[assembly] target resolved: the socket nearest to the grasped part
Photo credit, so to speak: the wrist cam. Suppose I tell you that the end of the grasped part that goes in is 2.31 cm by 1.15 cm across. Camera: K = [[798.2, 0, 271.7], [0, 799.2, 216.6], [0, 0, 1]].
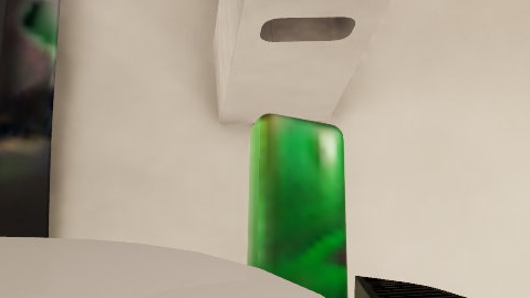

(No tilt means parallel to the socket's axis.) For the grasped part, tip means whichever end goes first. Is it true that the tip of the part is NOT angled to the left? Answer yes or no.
yes
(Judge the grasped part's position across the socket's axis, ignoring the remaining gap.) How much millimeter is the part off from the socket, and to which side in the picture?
5 mm to the left
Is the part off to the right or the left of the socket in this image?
The left
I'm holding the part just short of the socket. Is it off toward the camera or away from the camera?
It's off away from the camera.
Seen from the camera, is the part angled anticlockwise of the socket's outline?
No
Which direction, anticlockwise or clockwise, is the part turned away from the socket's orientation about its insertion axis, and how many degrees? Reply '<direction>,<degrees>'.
clockwise,11
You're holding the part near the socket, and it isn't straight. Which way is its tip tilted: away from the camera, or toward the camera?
away
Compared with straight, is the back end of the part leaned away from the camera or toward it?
Toward the camera
